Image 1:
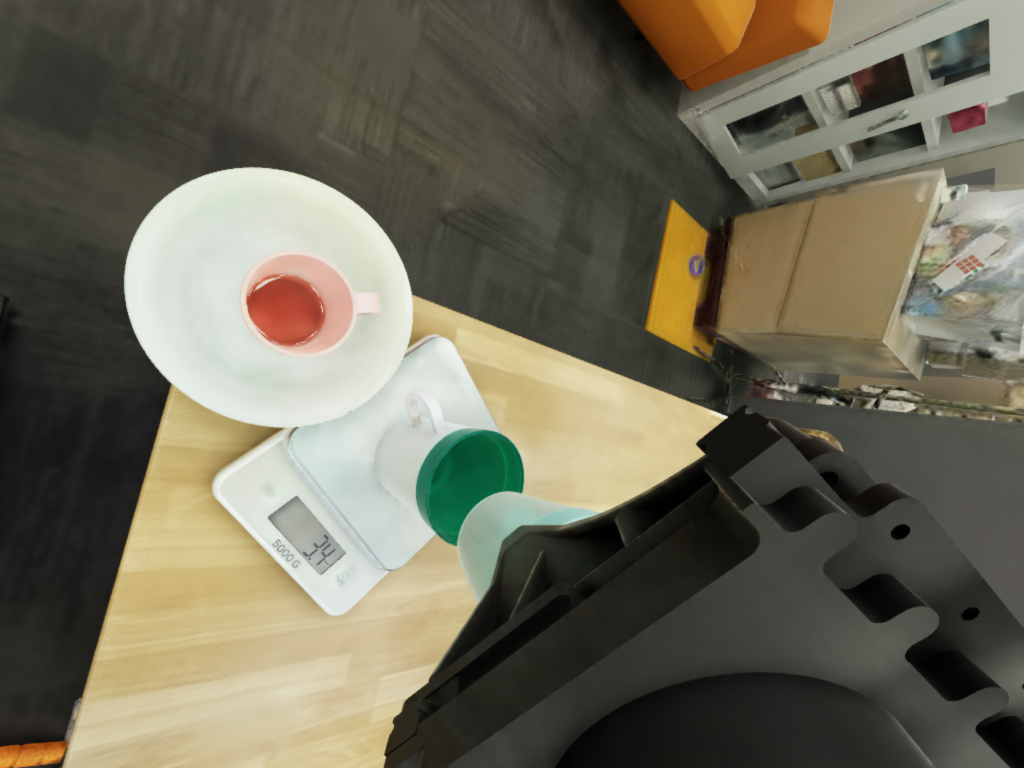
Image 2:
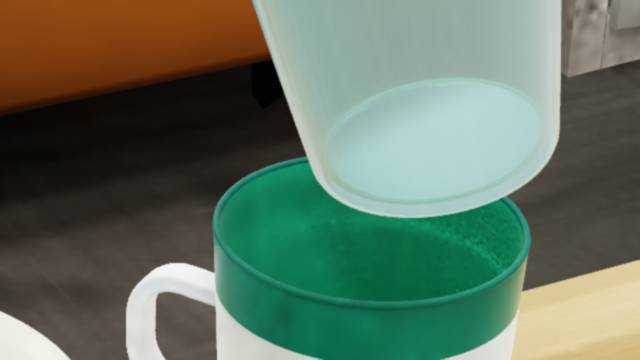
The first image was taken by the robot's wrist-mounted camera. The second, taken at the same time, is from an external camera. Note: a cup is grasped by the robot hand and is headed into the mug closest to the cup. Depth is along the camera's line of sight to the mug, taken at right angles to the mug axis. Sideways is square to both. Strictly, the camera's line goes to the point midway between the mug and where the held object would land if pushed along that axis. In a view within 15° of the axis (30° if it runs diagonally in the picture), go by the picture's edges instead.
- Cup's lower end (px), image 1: (501, 538)
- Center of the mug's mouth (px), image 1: (479, 488)
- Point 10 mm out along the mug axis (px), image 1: (488, 492)
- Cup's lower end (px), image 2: (435, 149)
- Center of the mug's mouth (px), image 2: (371, 223)
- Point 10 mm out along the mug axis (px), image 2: (374, 186)
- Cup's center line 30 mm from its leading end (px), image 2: (416, 33)
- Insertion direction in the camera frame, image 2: [-0.05, 0.89, 0.46]
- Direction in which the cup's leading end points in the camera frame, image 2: [0.16, 0.83, 0.54]
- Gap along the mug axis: 29 mm
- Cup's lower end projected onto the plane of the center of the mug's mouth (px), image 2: (426, 262)
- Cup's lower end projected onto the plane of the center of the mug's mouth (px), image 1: (474, 521)
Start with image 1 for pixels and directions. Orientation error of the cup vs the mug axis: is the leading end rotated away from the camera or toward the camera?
Away
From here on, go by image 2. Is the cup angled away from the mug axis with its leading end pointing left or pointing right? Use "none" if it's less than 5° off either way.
Right
